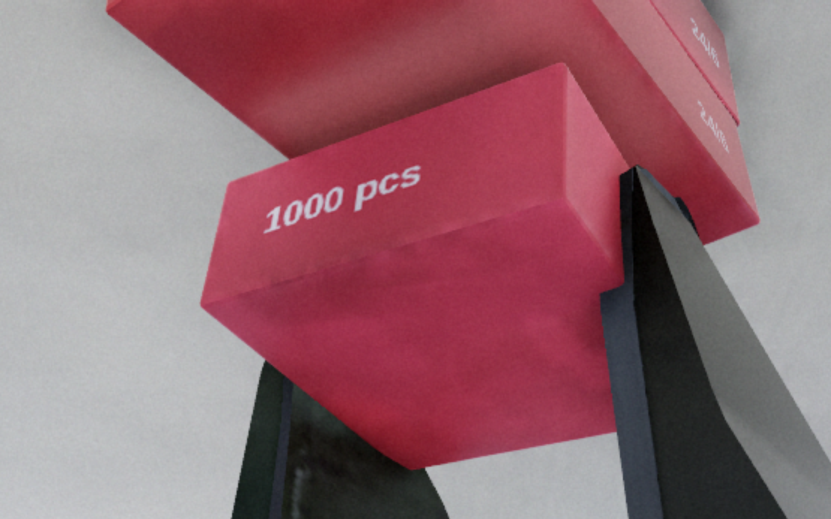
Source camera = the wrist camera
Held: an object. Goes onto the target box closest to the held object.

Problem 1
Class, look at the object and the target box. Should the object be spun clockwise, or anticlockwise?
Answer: anticlockwise
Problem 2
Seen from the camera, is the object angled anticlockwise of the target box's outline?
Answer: No
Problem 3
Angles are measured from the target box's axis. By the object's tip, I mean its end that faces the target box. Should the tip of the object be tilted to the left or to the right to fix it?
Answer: The tip should be tilted to the left.
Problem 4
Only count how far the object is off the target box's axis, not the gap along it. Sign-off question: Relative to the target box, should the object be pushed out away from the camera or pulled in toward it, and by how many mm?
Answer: In toward the camera, 8.8 mm
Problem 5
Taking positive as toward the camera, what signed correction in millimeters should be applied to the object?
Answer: +8.8 mm
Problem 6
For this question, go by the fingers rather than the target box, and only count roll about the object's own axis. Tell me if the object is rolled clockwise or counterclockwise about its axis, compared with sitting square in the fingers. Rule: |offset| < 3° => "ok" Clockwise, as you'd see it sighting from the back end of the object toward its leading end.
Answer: Clockwise
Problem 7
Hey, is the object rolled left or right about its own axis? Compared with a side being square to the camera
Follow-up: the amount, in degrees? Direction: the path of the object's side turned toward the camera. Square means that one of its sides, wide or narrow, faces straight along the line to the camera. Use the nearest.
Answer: Left, 30°
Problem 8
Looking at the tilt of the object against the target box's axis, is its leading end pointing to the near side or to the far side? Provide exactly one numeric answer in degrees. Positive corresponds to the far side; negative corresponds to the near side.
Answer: 1
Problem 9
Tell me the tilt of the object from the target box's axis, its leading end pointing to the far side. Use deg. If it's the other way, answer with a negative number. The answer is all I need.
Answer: 1
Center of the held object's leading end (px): (474, 237)
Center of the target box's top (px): (469, 130)
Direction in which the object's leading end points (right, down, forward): [0.09, -0.82, 0.56]
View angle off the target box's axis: 47°
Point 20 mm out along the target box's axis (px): (474, 280)
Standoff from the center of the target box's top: 8.0 mm
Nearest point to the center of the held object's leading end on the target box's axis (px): (471, 187)
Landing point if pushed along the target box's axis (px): (473, 182)
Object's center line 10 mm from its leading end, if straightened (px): (477, 312)
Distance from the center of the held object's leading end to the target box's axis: 8.8 mm
